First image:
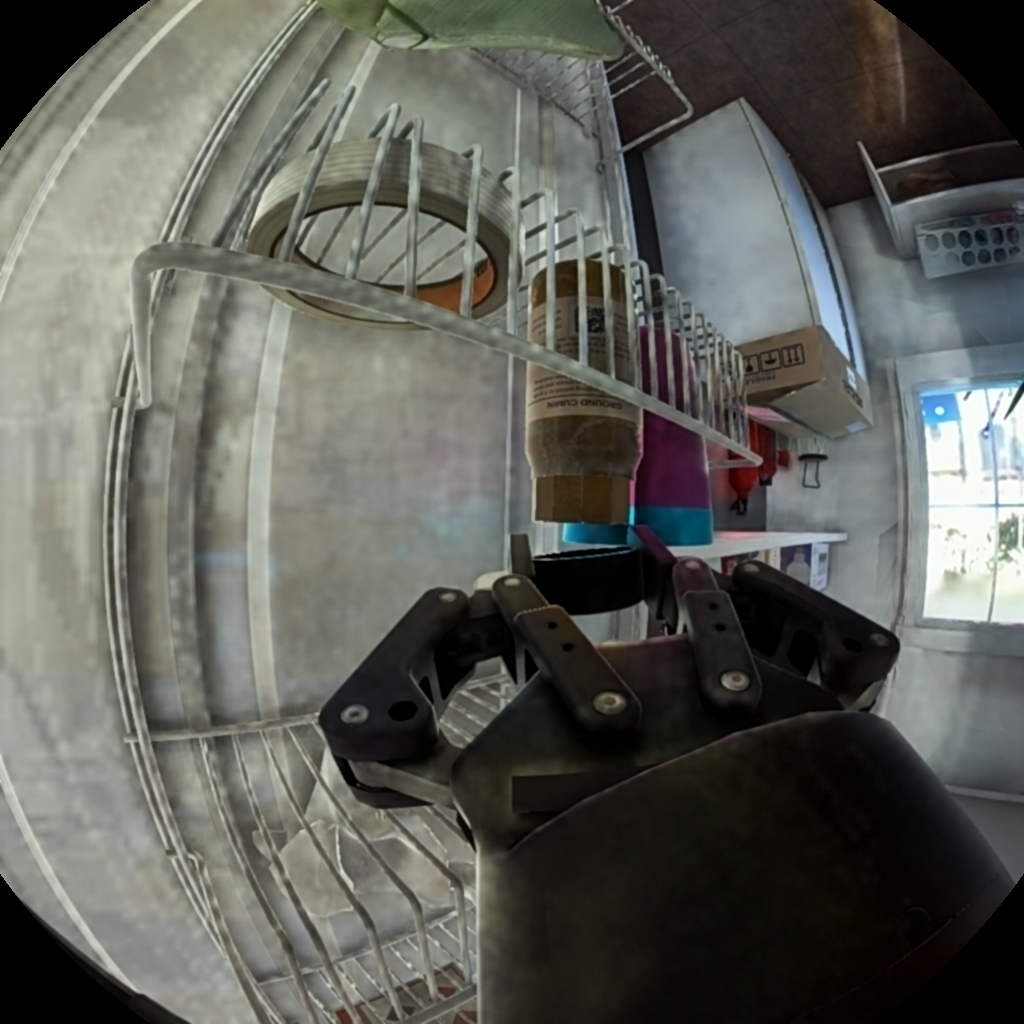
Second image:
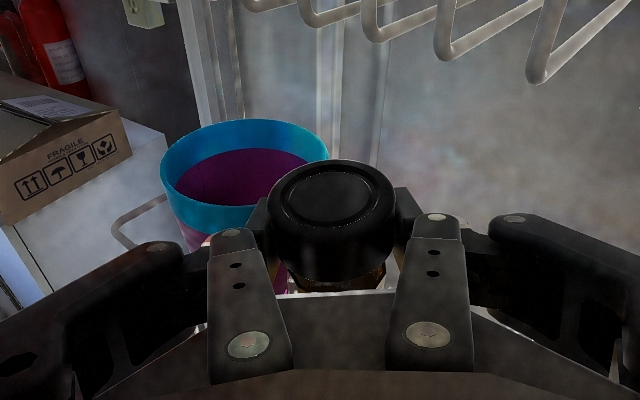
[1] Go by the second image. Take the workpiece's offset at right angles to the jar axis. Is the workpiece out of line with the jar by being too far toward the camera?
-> No
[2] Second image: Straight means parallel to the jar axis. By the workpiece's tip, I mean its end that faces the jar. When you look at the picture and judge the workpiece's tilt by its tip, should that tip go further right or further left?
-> The tip should go further left.
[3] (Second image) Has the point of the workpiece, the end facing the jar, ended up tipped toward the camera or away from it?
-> Away from it
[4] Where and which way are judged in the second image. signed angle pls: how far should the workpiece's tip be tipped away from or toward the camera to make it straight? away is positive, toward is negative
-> -2°
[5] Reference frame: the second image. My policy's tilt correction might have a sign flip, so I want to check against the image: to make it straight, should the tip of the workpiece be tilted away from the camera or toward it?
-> The tip should be tilted toward the camera.
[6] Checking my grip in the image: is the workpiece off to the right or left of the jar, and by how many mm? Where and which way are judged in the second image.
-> Left, 1.0 mm
